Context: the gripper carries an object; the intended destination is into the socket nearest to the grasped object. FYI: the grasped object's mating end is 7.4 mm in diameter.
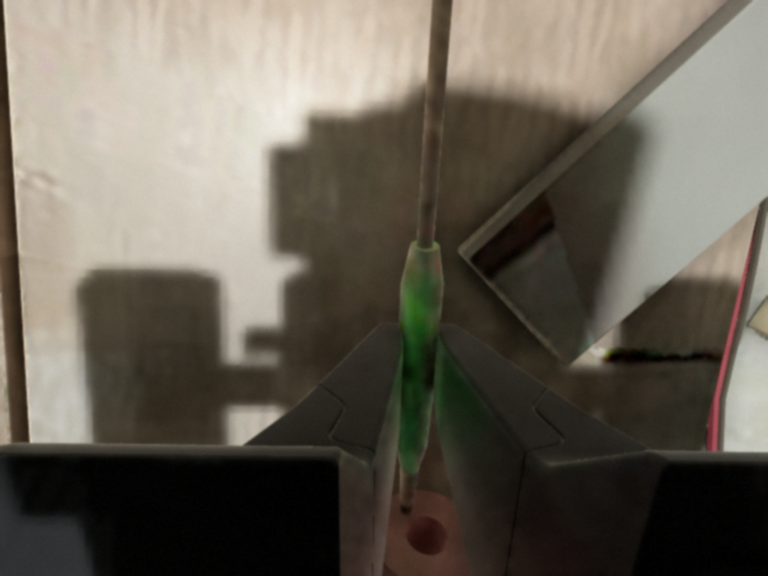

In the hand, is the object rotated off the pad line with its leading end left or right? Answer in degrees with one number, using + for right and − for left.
0
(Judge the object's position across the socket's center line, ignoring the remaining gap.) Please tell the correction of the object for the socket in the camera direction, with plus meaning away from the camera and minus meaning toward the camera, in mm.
-3.7 mm
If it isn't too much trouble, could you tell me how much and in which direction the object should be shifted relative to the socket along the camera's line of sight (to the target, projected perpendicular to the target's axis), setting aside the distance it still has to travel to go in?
3.7 mm toward the camera
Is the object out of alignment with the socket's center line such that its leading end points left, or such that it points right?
Right
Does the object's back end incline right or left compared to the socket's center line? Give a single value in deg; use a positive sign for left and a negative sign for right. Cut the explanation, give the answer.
7
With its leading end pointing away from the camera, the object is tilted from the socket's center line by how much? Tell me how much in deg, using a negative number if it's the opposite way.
2
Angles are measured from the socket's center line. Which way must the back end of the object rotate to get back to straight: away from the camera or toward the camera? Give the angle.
Away from the camera, 2°
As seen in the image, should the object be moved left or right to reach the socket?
Right
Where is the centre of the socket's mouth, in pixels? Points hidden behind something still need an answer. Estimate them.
x=426, y=534
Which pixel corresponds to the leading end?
x=406, y=510
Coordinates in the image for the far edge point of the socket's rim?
x=431, y=517
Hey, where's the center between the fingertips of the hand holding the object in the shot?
x=410, y=347
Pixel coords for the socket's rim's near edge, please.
x=422, y=553
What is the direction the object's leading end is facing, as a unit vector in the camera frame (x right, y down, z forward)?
[-0.03, 0.87, 0.49]
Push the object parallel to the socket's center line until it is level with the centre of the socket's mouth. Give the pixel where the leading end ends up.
x=405, y=513
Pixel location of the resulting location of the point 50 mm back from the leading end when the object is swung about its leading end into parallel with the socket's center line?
x=448, y=341
